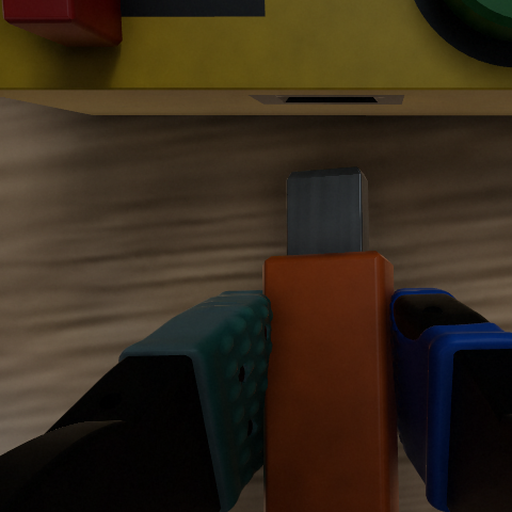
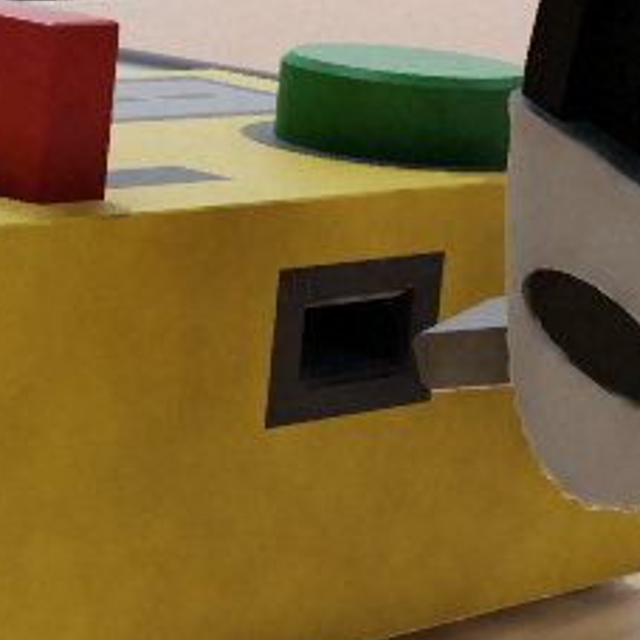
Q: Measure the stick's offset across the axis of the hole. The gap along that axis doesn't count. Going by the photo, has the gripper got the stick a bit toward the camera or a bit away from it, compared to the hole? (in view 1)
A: A bit toward the camera, 1.6 mm.

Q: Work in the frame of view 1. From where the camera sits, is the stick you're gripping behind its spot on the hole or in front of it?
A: In front

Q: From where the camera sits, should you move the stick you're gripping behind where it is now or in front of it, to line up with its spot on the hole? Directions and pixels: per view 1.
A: Behind

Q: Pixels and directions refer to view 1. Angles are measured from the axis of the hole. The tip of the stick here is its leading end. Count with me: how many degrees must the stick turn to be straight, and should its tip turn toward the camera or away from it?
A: 15 degrees, toward the camera.
